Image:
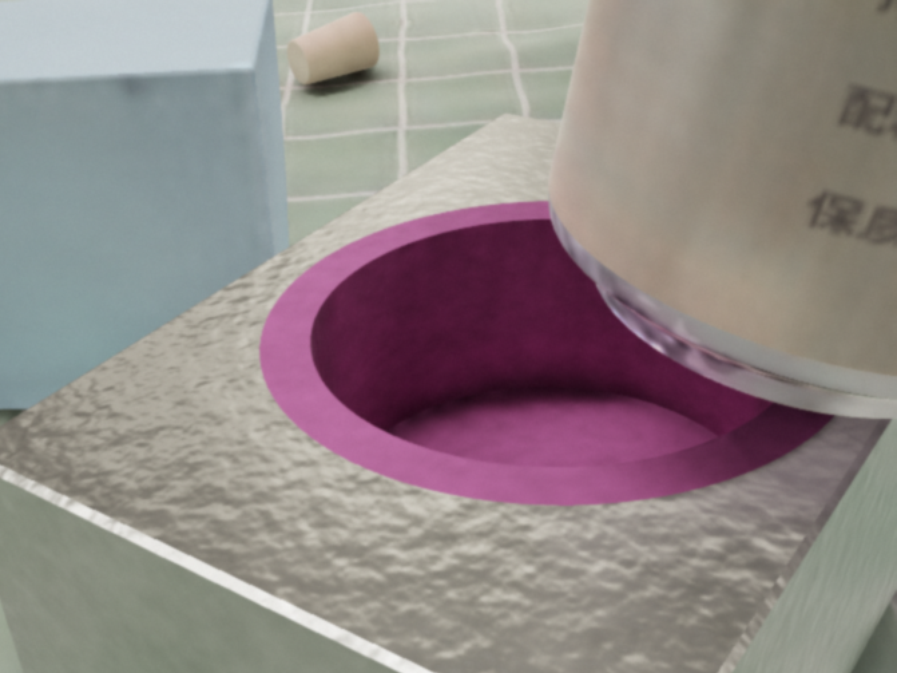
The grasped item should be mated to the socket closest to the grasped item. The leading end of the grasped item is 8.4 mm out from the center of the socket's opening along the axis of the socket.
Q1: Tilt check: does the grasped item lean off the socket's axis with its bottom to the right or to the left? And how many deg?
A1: 11 degrees left
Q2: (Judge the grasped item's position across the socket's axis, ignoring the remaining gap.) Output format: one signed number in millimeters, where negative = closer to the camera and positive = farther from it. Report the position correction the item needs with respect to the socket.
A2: 7.2
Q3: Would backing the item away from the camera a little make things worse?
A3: No
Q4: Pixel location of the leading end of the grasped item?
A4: [784, 305]
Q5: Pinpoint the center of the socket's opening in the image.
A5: [550, 322]
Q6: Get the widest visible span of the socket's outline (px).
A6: 490
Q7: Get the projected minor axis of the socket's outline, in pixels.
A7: 247
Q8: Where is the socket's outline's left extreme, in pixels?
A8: [318, 310]
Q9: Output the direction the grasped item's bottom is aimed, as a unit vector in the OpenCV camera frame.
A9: [-0.13, 0.82, 0.55]
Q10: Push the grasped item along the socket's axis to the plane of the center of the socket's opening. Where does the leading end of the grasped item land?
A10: [776, 362]
